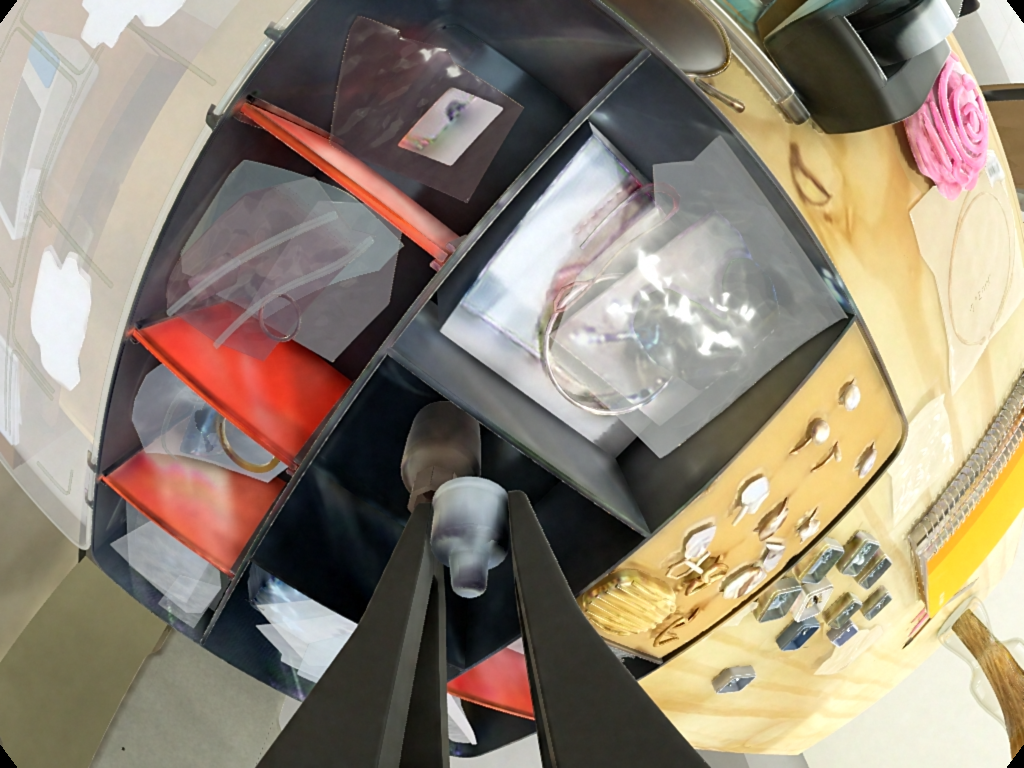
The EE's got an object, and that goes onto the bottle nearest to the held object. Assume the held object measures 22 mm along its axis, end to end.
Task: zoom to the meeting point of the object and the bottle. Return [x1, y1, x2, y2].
[350, 380, 600, 630]
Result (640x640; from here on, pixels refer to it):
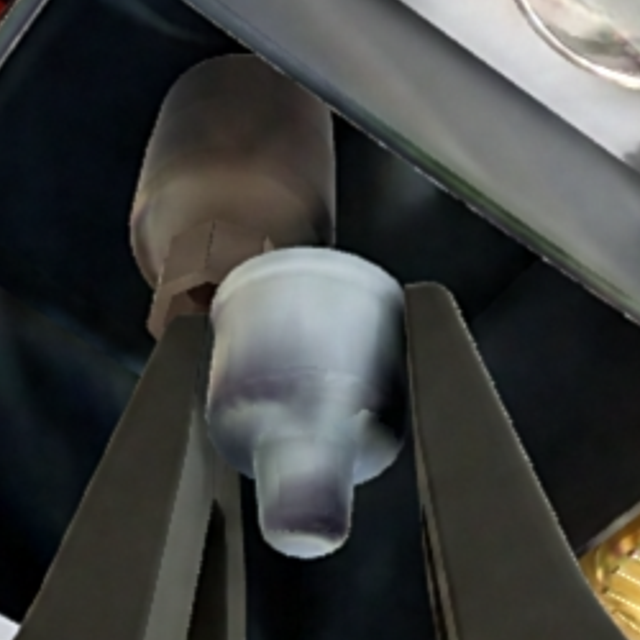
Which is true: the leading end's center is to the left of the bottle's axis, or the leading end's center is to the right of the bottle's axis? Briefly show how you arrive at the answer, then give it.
Leading end at (313, 314), bottle at (214, 325)
Gap along the axis ≈ 6.4 mm
Pushed straight on, it lands at (315, 271)
Its miss has a component of 93.7 px to the right
Scale that way ≈ 11.08 px/mm
Offset = 93.7 / 11.08 = 8.5 mm
=> right
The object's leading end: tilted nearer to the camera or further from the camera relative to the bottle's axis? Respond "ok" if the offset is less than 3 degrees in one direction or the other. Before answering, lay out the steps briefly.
Leading end at (313, 314)
20 mm back along its center line: (306, 520)
If it were straight, that would be at (304, 485)
The difference has a component of 38.9 px further from the camera
At about 9.37 px/mm, that's 38.9 / 9.37 = 4.2 mm
Its back end leans asin(4.2 / 20) = 12° that way, so its leading end points nearer to the camera
=> nearer
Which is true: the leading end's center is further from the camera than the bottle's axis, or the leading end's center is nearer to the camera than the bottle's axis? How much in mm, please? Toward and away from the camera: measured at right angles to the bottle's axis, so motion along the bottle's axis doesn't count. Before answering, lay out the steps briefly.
Leading end at (313, 314), bottle at (214, 325)
Gap along the axis ≈ 6.4 mm
Pushed straight on, it lands at (315, 271)
Its miss has a component of 66.2 px nearer to the camera
Scale that way ≈ 8.78 px/mm
Offset = 66.2 / 8.78 = 7.5 mm
=> nearer, 7.5 mm
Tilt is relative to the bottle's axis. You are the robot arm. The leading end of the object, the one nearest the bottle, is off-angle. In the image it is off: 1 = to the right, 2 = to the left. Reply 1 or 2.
2
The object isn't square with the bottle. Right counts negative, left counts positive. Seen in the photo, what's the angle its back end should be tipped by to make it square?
2°
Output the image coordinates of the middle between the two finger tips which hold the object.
(312, 338)
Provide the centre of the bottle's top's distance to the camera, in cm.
10.3 cm
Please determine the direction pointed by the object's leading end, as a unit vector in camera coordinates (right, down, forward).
[-0.04, -0.55, 0.83]
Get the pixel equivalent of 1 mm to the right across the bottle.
10.8
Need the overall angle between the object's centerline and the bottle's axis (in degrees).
12 degrees
